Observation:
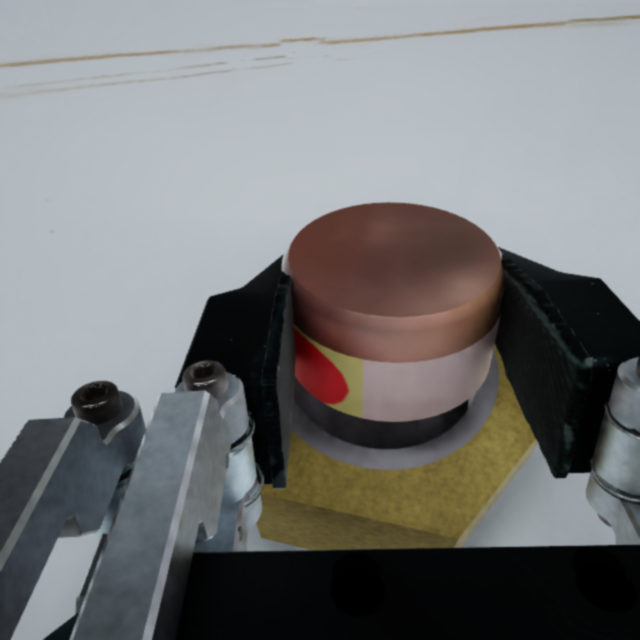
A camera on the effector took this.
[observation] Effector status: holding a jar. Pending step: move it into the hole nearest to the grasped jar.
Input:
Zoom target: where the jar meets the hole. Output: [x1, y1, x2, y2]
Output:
[240, 170, 610, 540]
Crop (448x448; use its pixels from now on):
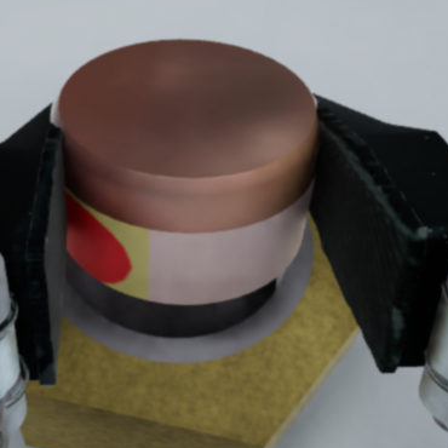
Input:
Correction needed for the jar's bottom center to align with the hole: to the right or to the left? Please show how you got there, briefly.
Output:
Bottom at [178, 218], hole at [170, 229]
Gap along the axis ≈ 7.5 mm
Pushed straight in, it lands at [175, 239]
Its miss has a component of 6.2 px to the right
Scale that way ≈ 5.03 px/mm
Offset = 6.2 / 5.03 = 1.2 mm
Answer: Left
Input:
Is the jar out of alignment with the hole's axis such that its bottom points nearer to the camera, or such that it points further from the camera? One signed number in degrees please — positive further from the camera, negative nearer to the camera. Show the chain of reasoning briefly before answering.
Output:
Bottom at [178, 218]
20 mm back along its center line: [183, 131]
If it were straight, that would be at [187, 149]
The difference has a component of 19.0 px further from the camera
At about 4.4 px/mm, that's 19.0 / 4.4 = 4.3 mm
Its tail end leans asin(4.3 / 20) = 12° that way, so its bottom points nearer to the camera
Answer: -12
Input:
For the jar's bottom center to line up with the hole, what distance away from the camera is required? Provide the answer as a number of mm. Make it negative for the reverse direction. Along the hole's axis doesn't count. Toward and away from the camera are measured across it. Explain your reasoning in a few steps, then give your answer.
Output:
Bottom at [178, 218], hole at [170, 229]
Gap along the axis ≈ 7.5 mm
Pushed straight in, it lands at [175, 239]
Its miss has a component of 9.3 px nearer to the camera
Scale that way ≈ 4.15 px/mm
Offset = 9.3 / 4.15 = 2.2 mm
Answer: 2.2
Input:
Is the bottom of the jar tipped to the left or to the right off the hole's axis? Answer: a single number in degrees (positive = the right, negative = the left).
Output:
3
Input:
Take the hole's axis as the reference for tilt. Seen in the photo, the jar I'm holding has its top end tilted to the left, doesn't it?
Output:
Yes
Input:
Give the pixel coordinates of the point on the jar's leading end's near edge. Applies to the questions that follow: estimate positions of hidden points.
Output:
[165, 308]
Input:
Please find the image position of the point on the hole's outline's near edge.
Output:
[156, 336]
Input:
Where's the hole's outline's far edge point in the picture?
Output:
[181, 142]
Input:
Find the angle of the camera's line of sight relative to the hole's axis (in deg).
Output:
34°
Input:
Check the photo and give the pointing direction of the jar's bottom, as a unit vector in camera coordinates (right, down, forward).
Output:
[0.03, 0.78, 0.63]
